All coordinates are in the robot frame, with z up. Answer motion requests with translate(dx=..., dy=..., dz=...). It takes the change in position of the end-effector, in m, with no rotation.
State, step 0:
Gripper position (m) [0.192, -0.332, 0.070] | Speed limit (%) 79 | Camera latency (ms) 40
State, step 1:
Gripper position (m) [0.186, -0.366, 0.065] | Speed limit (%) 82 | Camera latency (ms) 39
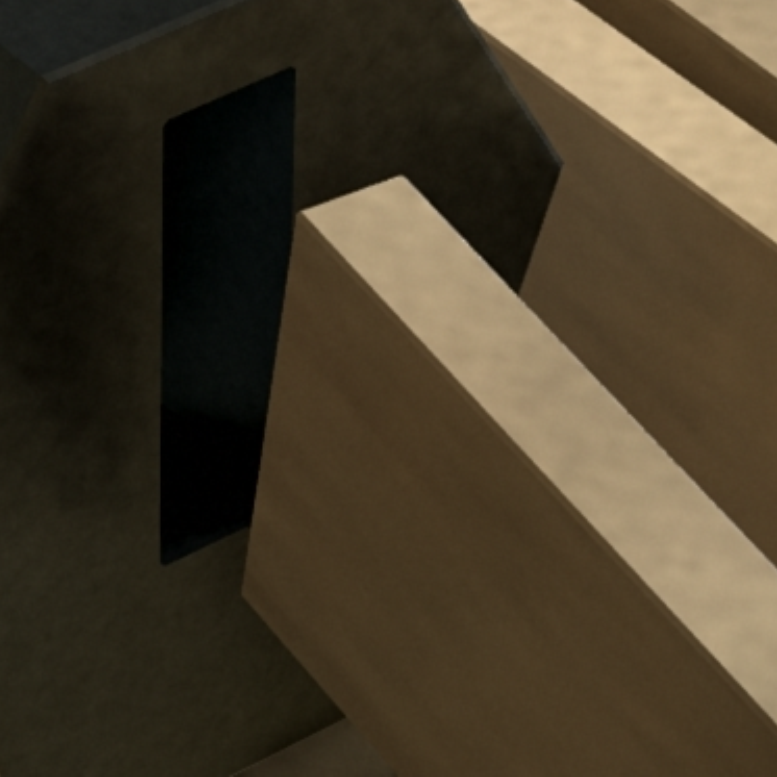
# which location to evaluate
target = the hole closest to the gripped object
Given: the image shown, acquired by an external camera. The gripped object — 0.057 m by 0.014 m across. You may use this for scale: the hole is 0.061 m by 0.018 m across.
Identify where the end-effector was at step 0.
[0.192, -0.332, 0.070]
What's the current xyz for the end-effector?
[0.186, -0.366, 0.065]
